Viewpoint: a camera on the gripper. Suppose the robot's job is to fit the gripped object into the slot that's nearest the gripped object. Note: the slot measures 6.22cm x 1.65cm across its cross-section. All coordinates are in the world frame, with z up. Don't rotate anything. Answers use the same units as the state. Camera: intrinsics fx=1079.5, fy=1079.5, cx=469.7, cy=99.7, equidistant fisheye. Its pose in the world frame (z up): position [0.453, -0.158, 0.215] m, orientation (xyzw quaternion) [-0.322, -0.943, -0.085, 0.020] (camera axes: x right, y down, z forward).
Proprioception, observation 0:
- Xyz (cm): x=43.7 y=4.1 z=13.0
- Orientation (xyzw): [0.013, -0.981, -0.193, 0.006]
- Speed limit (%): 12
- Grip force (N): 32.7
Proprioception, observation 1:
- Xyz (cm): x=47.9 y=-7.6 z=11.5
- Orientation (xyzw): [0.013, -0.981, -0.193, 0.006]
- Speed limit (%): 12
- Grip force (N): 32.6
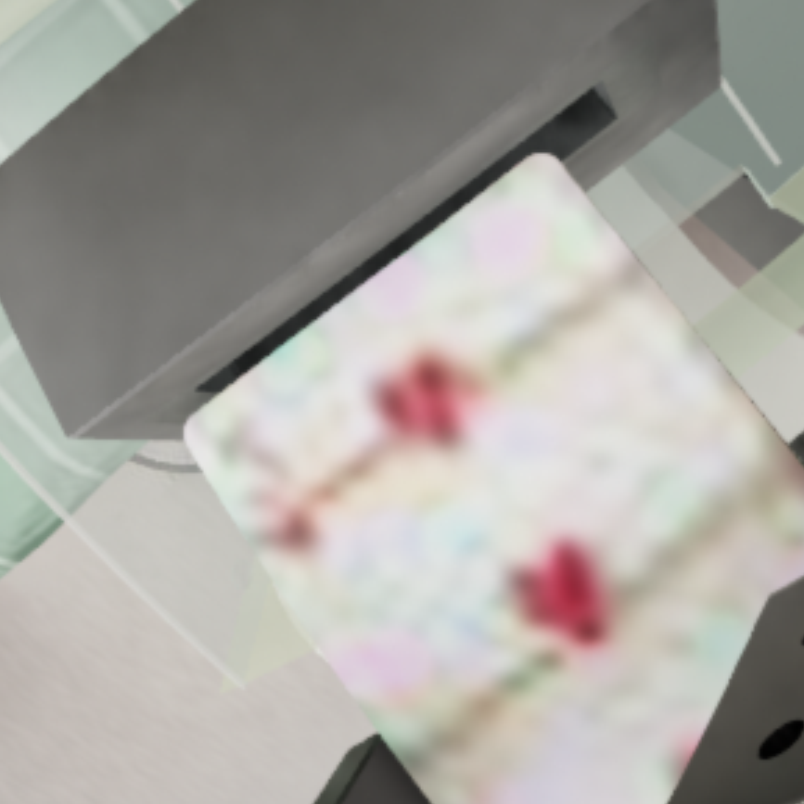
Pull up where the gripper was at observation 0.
x=43.7 y=4.1 z=13.0
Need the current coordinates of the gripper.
x=47.9 y=-7.6 z=11.5
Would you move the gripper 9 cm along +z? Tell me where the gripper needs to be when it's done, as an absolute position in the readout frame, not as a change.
x=47.9 y=-7.6 z=20.5
